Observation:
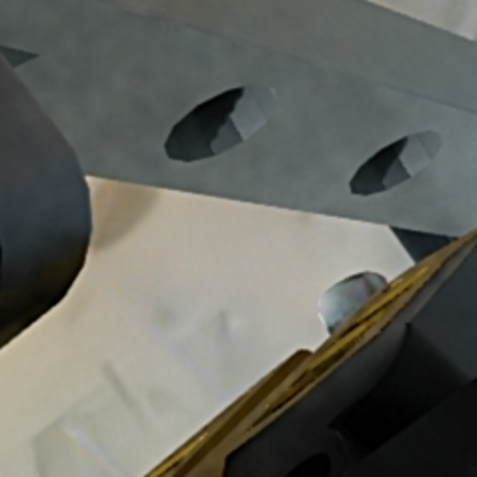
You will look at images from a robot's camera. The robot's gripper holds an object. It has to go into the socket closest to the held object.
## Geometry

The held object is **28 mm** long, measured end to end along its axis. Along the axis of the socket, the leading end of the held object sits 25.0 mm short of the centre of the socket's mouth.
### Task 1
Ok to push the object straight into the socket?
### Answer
No. Shift the object 0.0030 m to the left. Then slide it straight in.
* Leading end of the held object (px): (348, 288)
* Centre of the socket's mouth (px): (221, 123)
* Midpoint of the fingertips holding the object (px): (378, 343)
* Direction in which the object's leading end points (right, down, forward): [-0.48, -0.82, 0.33]
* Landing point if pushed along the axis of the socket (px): (243, 109)
